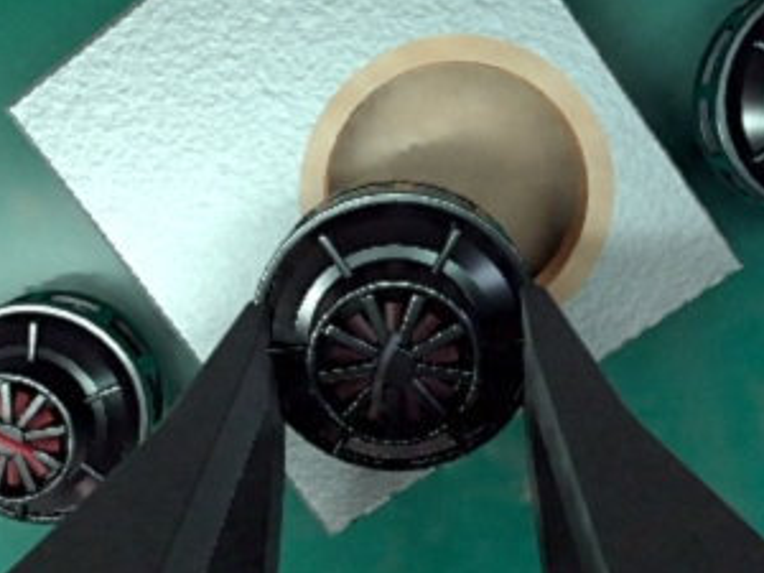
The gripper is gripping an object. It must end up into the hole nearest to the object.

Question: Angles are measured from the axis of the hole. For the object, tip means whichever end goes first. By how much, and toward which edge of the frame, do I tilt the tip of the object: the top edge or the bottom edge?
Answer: 4° toward the bottom edge
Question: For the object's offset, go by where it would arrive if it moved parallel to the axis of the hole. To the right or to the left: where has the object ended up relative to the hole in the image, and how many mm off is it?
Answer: To the left, 8 mm
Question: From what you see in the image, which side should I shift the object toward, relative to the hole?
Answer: The right
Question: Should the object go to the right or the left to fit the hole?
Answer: It should go to the right.
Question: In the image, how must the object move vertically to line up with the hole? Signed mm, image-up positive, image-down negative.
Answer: +16 mm
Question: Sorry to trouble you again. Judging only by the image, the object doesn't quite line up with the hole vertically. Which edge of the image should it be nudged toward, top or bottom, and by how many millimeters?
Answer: Top, 16 mm
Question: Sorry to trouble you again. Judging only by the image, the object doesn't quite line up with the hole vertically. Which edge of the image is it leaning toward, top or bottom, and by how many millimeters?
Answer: Bottom, 16 mm
